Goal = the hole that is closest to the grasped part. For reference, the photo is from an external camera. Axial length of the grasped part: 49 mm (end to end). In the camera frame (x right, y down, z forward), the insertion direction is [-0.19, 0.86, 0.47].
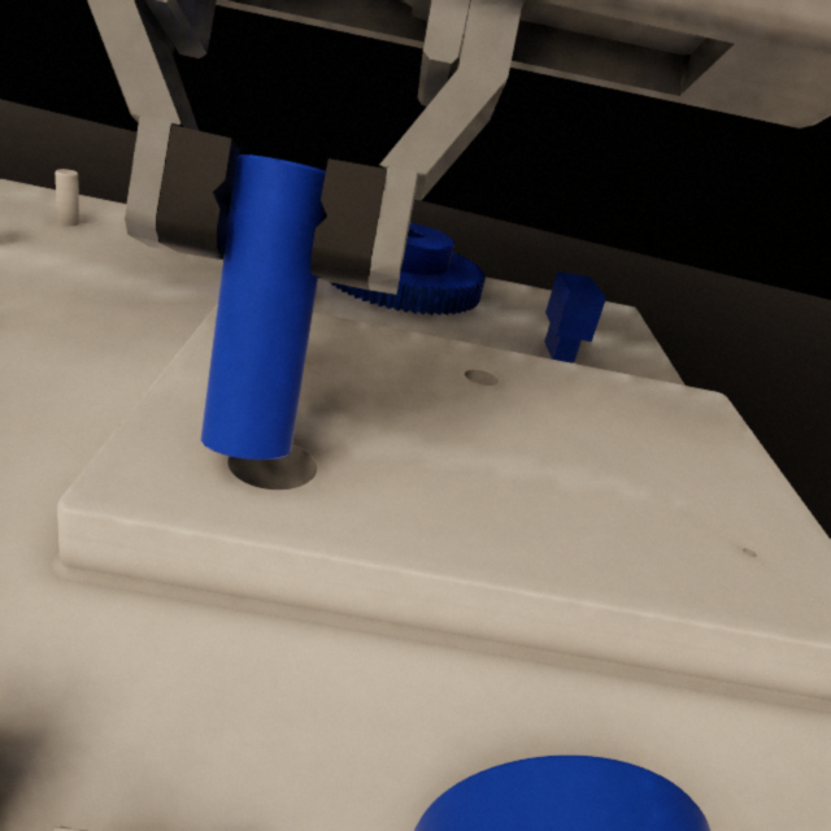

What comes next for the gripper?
Tilt the grasped part's tail end 17 deg closer to the camera, pivoting on its leading end. Shift the grasped part 5.2 mm right and 6.2 mm farther from the camera. Then guide it straight in.
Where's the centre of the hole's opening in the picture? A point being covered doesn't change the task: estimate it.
[273, 463]
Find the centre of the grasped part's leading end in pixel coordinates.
[246, 446]
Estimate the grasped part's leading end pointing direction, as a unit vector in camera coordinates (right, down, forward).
[-0.18, 0.96, 0.20]
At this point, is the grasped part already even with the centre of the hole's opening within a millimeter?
No
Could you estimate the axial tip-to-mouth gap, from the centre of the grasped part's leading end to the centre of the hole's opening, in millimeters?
7.1
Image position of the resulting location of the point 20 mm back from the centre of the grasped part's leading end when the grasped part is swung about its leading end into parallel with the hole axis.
[256, 346]
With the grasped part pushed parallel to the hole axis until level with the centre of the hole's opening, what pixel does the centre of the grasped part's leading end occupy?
[243, 479]
